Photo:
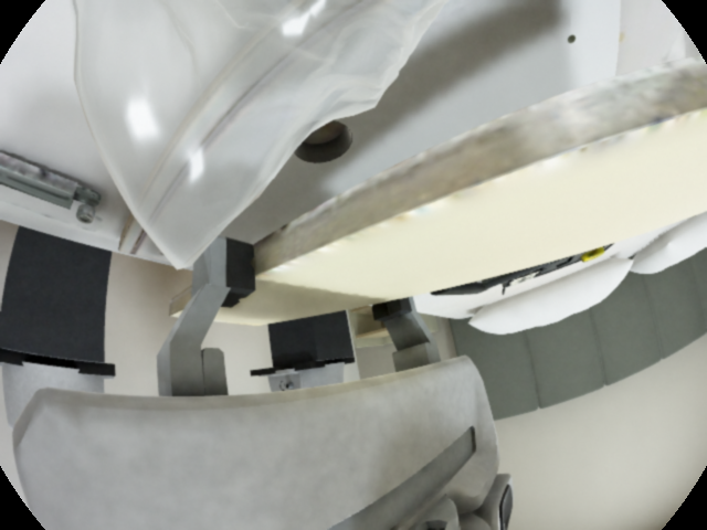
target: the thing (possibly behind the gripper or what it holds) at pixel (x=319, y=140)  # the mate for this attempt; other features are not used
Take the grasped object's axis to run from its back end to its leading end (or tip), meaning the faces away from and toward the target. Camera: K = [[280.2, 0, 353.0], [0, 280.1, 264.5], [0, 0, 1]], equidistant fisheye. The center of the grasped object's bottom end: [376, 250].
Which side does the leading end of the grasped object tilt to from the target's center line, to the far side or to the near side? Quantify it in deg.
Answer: 2.2° to the near side

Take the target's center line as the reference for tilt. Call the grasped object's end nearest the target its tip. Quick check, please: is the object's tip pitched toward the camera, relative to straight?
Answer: Yes

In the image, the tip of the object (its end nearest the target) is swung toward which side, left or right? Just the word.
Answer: right

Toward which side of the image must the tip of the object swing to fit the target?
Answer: Left
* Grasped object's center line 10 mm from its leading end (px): [378, 277]
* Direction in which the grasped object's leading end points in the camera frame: [-0.06, -0.95, 0.30]
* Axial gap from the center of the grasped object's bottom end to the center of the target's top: 62.6 mm
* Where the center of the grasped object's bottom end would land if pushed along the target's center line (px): [347, 133]
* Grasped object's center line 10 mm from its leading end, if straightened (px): [381, 276]
